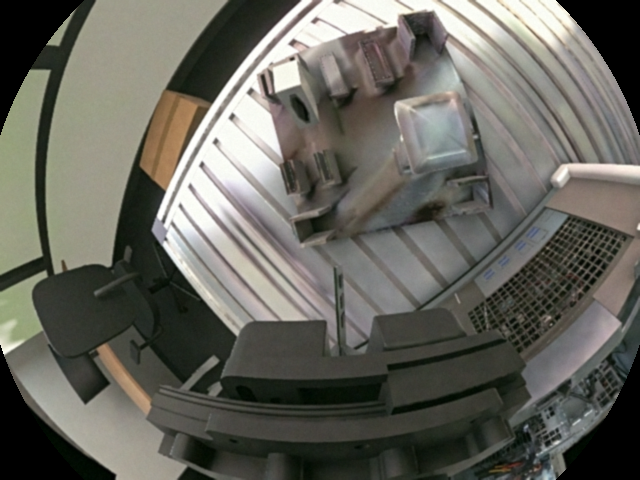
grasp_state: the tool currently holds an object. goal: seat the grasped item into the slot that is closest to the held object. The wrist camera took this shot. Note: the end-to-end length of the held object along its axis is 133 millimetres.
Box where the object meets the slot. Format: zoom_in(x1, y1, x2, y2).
zoom_in(160, 70, 550, 460)
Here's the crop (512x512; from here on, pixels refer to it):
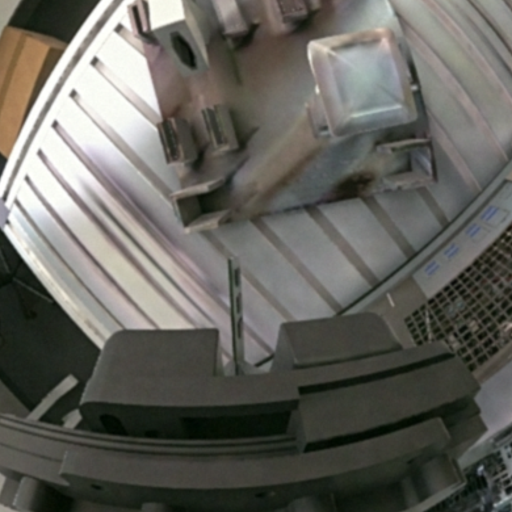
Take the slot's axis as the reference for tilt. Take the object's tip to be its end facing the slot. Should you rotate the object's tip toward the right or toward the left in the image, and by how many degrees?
Toward the left, 6°
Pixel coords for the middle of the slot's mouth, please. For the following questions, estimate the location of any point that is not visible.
(184, 52)
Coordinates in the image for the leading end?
(234, 256)
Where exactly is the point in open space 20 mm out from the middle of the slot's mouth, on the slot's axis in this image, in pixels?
(188, 76)
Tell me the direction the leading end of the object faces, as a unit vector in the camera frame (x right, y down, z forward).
[-0.06, -1.00, 0.05]
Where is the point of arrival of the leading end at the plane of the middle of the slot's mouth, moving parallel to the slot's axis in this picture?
(198, 50)
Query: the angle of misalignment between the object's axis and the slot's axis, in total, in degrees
6
